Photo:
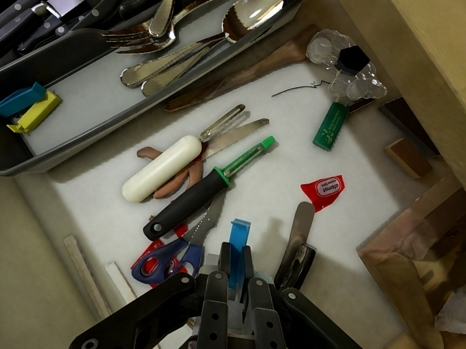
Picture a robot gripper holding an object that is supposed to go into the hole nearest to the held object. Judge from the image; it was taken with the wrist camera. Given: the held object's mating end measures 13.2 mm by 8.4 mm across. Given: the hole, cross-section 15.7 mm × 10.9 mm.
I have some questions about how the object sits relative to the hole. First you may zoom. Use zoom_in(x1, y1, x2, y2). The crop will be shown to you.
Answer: zoom_in(160, 230, 260, 330)
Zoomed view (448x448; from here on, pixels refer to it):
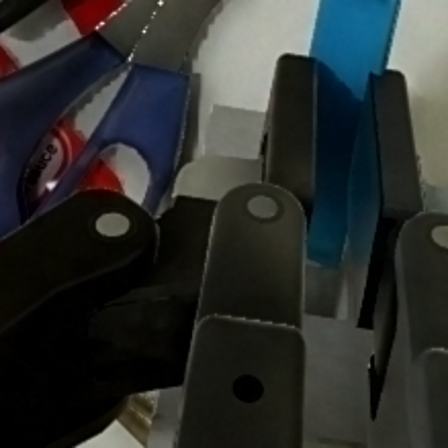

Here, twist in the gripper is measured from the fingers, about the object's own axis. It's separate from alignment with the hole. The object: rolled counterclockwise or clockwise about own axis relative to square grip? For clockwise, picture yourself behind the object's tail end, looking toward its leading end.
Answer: Clockwise

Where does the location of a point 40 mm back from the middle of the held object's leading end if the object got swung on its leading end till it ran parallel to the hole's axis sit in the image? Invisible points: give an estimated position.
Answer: (350, 61)

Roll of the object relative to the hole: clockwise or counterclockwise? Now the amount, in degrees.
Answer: Clockwise, 14°

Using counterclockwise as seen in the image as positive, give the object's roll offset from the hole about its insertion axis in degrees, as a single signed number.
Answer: -14

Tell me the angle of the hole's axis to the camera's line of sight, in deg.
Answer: 44°

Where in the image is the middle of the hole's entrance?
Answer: (304, 288)

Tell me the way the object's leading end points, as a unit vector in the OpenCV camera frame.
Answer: [-0.18, 0.96, 0.22]

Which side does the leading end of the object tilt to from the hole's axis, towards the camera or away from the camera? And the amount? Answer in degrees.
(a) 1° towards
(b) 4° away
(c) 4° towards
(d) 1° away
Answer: c

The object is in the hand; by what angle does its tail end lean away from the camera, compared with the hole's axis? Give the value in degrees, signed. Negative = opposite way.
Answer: 4

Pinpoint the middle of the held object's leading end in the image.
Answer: (309, 245)

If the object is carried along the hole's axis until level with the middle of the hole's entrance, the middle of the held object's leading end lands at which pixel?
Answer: (303, 272)

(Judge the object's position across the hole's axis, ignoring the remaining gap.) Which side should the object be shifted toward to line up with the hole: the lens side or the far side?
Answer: the lens side

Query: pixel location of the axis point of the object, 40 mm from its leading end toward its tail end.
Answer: (350, 52)

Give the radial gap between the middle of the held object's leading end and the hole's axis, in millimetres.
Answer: 3.7 mm
